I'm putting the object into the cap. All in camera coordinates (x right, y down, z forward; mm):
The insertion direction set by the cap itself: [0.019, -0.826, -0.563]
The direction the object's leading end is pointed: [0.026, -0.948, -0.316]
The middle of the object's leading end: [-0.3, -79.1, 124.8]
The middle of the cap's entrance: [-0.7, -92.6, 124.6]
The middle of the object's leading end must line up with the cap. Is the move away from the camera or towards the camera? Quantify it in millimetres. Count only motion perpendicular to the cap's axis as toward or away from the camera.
7.4 mm away
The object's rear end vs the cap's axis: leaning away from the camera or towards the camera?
Towards
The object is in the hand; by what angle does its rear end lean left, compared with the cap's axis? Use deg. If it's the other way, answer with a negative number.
1
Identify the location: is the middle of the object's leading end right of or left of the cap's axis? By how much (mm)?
0.5 mm right
